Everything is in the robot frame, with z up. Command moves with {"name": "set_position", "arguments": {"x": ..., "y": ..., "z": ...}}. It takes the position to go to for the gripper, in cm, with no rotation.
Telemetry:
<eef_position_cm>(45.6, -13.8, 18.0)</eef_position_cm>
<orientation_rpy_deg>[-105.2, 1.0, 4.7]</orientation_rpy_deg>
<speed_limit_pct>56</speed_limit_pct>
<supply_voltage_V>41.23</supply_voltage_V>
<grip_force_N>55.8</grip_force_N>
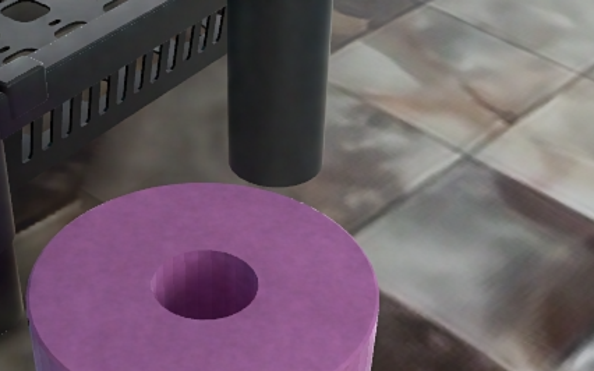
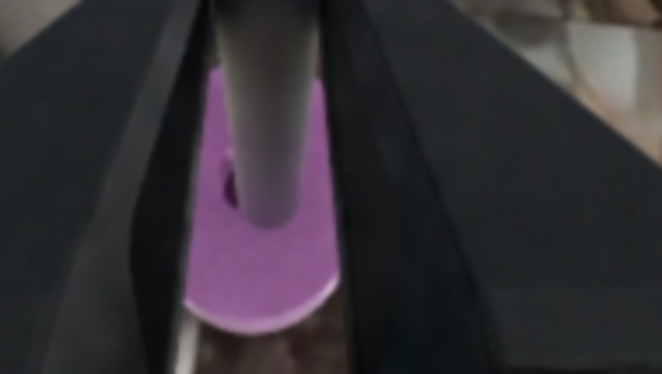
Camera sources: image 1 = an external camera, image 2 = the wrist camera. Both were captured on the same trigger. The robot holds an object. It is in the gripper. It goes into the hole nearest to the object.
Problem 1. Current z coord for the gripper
18.0 cm
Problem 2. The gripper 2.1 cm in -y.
{"name": "set_position", "arguments": {"x": 45.6, "y": -15.9, "z": 18.0}}
